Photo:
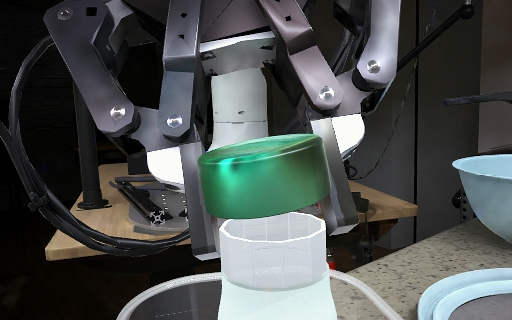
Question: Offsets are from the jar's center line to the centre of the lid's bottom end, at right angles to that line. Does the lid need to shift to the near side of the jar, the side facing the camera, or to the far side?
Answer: far
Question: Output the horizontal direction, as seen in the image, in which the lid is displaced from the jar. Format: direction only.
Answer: left
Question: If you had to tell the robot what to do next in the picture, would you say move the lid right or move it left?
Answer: I'd say move it right.
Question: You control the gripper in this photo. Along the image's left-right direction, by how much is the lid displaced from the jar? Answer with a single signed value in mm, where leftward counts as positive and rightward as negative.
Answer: +1.3 mm
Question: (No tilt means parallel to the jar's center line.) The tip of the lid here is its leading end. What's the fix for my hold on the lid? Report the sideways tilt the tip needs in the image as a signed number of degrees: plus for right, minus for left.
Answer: -8°
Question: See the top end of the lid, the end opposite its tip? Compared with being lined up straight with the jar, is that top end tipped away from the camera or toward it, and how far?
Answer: Toward the camera, 2 degrees.
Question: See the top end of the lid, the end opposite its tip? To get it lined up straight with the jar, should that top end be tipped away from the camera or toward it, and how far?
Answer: Away from the camera, 2 degrees.
